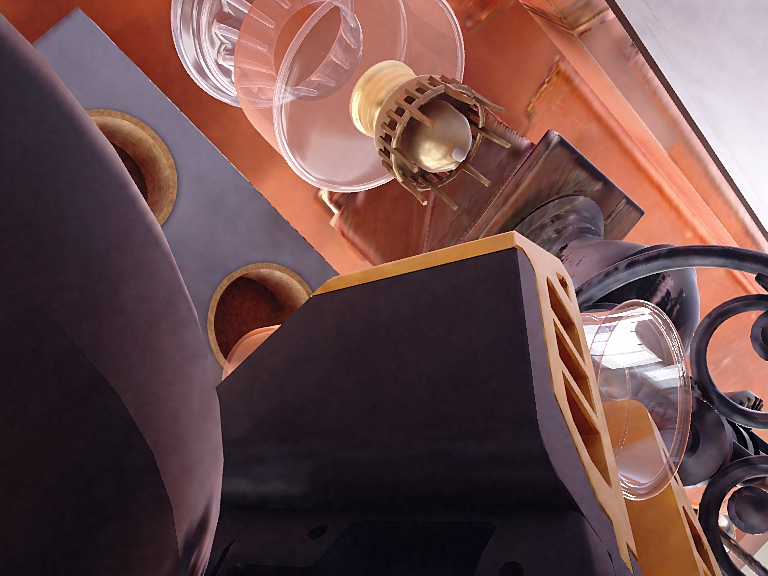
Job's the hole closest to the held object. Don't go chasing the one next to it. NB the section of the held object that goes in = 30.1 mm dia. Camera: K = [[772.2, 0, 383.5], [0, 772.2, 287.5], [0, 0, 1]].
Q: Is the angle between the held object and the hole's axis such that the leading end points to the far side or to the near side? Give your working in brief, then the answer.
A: Leading end at (268, 380)
50 mm back along its center line: (402, 387)
If it were straight, that would be at (372, 384)
The difference has a component of 31.4 px to the far side
At about 3.97 px/mm, that's 31.4 / 3.97 = 7.9 mm
Its rear end leans asin(7.9 / 50) = 9° that way, so its leading end points to the near side
Final answer: near side
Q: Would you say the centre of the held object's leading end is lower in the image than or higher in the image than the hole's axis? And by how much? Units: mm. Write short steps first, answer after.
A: Leading end at (268, 380), hole at (266, 324)
Gap along the axis ≈ 17.4 mm
Pushed straight in, it lands at (241, 379)
Its miss has a component of 54.3 px toward the bottom of the picture
Scale that way ≈ 3.55 px/mm
Offset = 54.3 / 3.55 = 15.3 mm
Final answer: lower, 15.3 mm
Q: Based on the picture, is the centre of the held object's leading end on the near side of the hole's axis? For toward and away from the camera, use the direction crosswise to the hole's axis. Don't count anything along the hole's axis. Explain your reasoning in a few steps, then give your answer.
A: Leading end at (268, 380), hole at (266, 324)
Gap along the axis ≈ 17.4 mm
Pushed straight in, it lands at (241, 379)
Its miss has a component of 26.2 px to the near side
Scale that way ≈ 3.28 px/mm
Offset = 26.2 / 3.28 = 8.0 mm
Final answer: yes
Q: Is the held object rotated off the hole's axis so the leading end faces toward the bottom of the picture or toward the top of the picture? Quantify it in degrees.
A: up, 1 deg
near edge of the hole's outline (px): (213, 325)
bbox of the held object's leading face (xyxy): [221, 327, 310, 434]
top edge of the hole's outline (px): (265, 268)
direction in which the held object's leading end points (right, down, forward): [-0.68, 0.06, 0.73]
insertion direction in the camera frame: [-0.55, 0.08, 0.83]
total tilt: 9 deg
